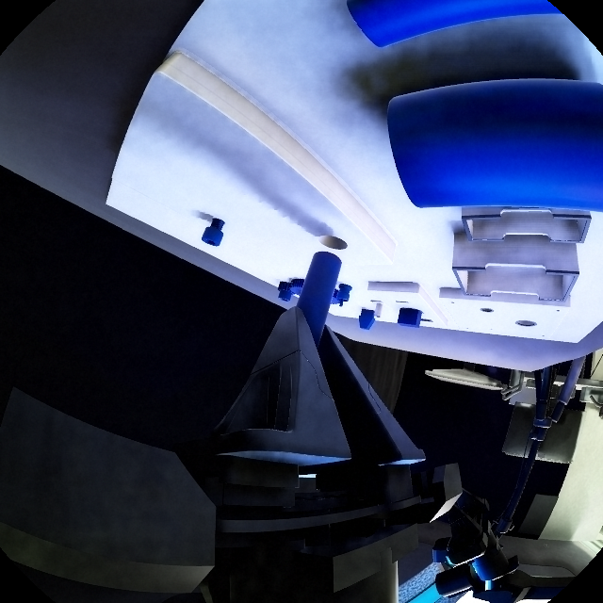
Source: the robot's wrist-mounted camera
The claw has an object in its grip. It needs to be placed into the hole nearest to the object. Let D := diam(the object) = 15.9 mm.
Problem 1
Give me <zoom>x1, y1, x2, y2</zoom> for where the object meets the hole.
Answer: <zoom>240, 190, 390, 340</zoom>
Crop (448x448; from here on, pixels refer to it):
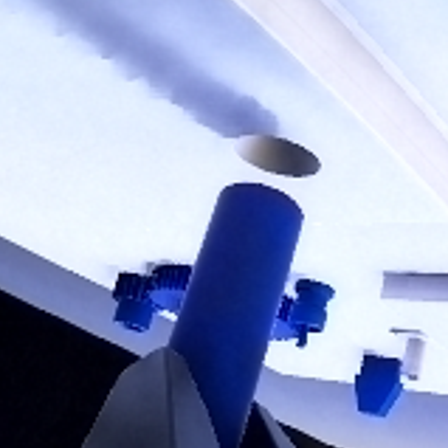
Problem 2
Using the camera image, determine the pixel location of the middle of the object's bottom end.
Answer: (261, 206)
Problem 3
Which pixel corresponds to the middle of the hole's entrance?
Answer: (276, 157)
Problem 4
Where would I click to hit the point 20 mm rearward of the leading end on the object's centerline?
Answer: (230, 305)
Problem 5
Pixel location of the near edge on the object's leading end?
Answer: (267, 183)
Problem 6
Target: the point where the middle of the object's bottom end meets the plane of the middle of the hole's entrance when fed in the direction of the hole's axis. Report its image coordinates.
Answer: (277, 144)
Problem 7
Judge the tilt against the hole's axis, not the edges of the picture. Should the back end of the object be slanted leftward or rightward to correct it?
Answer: It should be slanted rightward.
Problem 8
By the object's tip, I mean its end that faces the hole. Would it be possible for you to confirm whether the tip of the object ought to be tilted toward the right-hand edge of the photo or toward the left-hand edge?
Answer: It ought to be tilted toward the left-hand edge.
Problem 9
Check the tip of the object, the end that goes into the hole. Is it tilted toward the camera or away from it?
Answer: Away from it
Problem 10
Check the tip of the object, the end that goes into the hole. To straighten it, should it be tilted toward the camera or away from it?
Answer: Toward the camera
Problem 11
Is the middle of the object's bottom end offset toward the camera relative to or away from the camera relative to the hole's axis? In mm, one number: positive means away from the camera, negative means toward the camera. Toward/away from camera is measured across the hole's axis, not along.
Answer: -5.6
